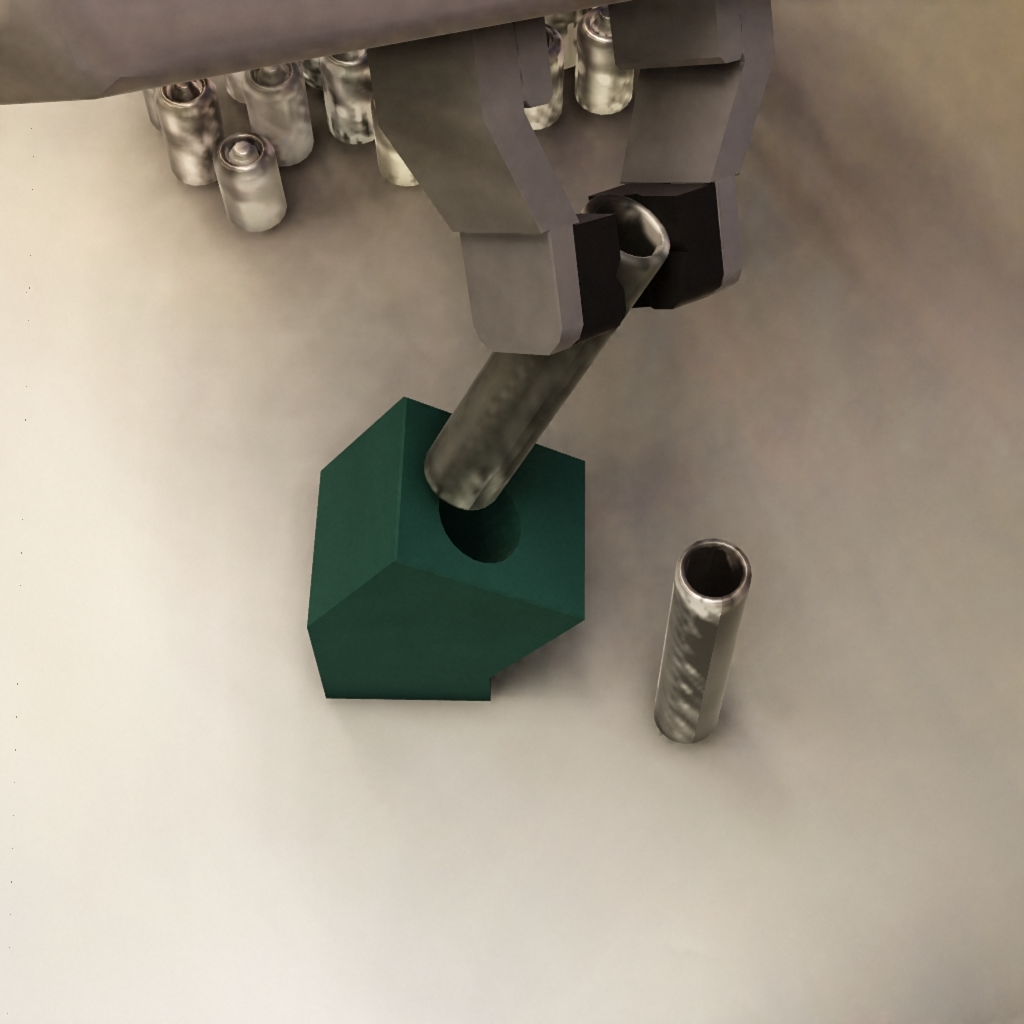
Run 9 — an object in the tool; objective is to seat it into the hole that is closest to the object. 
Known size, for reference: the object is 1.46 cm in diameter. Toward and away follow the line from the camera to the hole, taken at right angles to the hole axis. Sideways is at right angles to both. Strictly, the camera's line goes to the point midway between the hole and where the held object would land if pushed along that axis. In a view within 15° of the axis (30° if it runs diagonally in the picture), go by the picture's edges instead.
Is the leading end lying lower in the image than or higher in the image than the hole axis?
higher

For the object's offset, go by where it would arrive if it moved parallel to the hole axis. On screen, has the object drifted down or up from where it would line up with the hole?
Up

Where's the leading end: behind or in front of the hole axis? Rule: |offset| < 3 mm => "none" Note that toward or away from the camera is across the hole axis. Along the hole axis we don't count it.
none

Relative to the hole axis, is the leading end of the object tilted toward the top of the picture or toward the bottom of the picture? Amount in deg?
down, 12 deg

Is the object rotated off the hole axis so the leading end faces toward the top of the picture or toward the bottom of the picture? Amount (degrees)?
down, 12 deg

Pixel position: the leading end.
[460, 477]

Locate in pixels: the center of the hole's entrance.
[480, 517]

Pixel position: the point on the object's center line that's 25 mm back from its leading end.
[520, 388]

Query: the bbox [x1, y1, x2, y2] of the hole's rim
[438, 473, 520, 563]

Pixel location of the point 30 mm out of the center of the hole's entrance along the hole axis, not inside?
[578, 445]

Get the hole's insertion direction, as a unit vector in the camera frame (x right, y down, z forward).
[-0.54, 0.40, 0.74]

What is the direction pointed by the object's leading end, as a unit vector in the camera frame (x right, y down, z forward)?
[-0.41, 0.57, 0.71]

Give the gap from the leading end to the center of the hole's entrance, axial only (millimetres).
3 mm

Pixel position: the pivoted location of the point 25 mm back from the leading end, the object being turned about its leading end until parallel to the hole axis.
[540, 414]

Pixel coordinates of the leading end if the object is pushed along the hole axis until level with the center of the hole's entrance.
[452, 484]
